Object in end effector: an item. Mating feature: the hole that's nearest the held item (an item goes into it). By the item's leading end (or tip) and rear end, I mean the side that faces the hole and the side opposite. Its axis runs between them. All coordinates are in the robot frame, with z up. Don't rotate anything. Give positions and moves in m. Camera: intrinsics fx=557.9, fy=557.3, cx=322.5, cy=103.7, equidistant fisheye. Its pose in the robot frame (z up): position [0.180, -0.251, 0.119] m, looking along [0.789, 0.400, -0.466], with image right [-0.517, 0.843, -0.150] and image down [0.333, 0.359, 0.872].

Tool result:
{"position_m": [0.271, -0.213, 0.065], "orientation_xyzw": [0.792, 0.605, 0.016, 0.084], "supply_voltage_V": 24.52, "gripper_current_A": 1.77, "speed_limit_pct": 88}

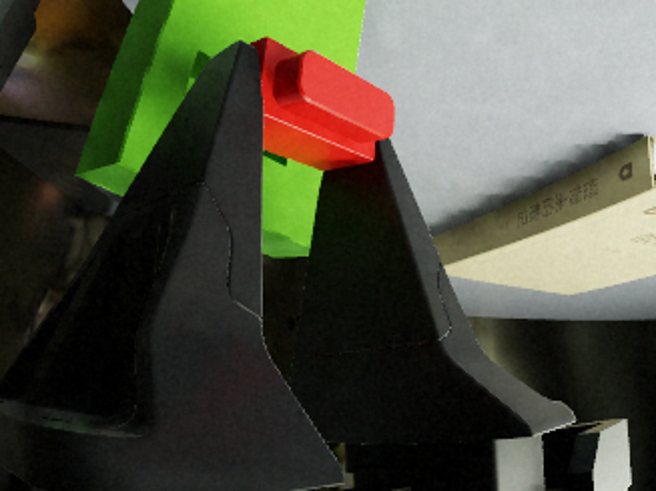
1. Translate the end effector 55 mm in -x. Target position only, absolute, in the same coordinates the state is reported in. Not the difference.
[0.216, -0.213, 0.065]
